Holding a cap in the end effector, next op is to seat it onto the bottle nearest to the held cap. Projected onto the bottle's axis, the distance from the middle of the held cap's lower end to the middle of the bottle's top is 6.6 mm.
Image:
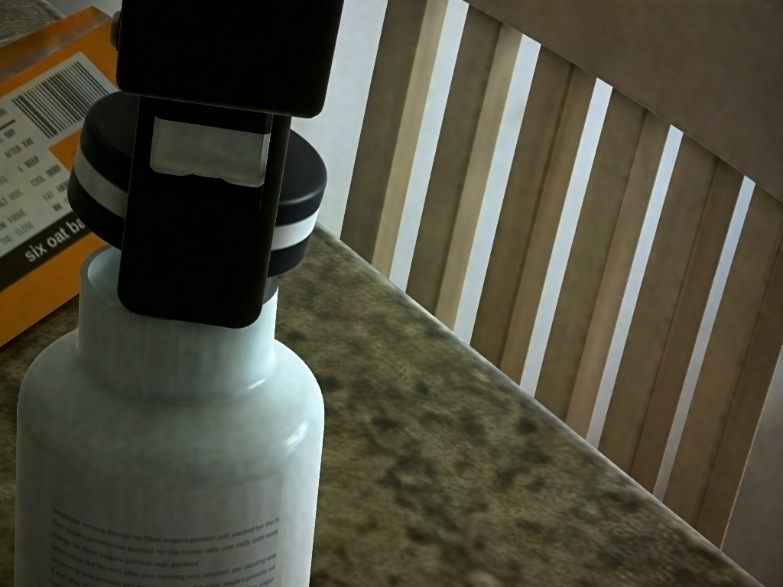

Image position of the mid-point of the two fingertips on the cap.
[195, 252]
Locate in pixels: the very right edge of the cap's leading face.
[306, 246]
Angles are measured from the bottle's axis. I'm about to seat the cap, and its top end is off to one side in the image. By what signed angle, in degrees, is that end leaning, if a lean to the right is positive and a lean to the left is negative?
11°
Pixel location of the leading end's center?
[187, 219]
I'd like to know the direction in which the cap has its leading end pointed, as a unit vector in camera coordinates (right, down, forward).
[-0.28, 0.86, 0.43]
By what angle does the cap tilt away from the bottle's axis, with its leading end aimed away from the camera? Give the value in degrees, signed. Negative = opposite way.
+1
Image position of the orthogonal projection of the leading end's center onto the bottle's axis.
[182, 238]
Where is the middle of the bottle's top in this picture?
[179, 275]
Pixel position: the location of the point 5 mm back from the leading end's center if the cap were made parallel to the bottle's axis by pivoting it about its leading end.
[189, 190]
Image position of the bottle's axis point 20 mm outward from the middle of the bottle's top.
[186, 160]
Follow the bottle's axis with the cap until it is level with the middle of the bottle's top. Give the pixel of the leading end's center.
[185, 256]
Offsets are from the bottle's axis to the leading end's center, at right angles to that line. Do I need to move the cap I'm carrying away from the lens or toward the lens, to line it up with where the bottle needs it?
I need to move it toward the lens.
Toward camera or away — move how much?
7.4 mm toward the camera.
